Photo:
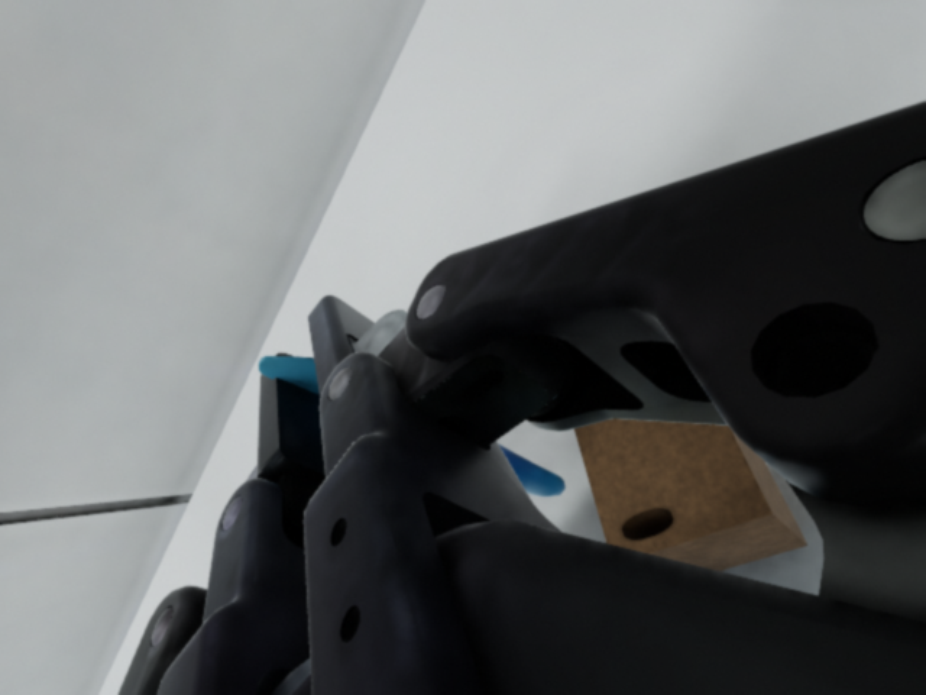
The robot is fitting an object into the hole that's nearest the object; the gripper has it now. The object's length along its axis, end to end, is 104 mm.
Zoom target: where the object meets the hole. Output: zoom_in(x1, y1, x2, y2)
zoom_in(400, 350, 700, 650)
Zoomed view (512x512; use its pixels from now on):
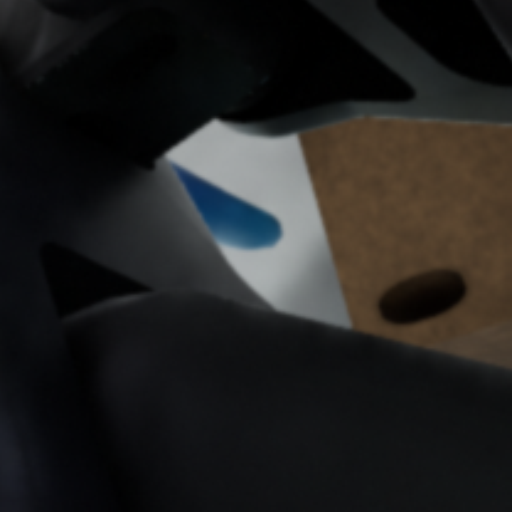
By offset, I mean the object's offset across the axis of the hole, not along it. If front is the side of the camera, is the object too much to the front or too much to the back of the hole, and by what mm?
Too much to the back, 24.8 mm.
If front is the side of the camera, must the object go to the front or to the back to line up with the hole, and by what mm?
To the front, 24.8 mm.
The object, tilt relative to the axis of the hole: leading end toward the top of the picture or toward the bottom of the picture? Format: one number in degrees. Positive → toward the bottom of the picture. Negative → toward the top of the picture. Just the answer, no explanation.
0.0
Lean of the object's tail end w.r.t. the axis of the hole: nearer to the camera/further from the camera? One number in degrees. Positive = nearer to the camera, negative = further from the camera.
-0.5
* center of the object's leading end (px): (270, 241)
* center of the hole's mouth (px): (421, 296)
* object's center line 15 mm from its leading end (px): (226, 219)
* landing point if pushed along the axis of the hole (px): (300, 256)
